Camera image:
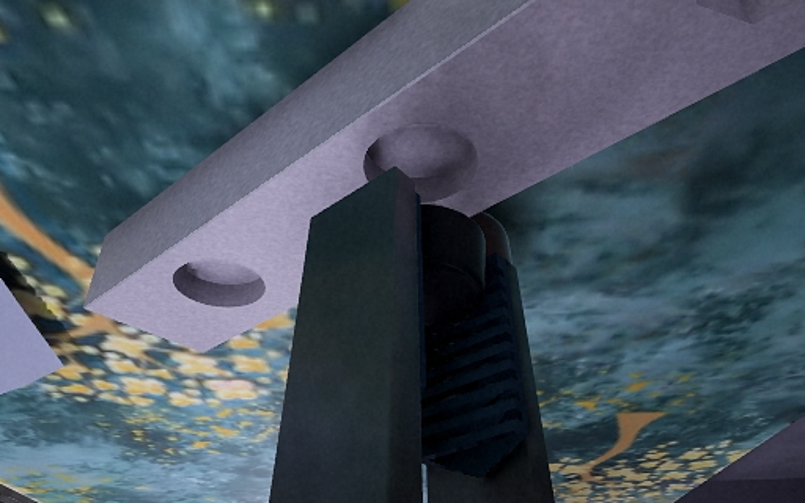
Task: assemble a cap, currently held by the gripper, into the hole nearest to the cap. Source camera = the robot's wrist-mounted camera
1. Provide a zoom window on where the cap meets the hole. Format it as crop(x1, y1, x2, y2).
crop(320, 100, 540, 320)
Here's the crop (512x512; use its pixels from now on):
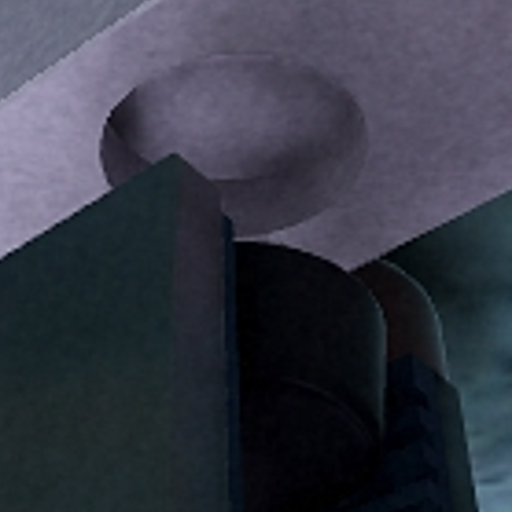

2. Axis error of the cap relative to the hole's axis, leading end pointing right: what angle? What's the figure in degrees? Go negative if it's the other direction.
5

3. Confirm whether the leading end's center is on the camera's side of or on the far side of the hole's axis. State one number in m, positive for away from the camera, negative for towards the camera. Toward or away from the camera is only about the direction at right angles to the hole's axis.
0.0020

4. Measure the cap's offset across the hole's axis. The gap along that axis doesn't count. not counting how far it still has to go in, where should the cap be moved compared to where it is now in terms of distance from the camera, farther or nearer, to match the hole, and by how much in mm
nearer, 2.0 mm
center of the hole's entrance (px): [234, 152]
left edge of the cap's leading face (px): [102, 326]
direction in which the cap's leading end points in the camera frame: [0.06, -0.82, 0.58]
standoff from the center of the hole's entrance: 0.0201 m
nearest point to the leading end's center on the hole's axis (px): [244, 315]
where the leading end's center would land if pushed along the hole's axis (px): [233, 166]
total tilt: 5°
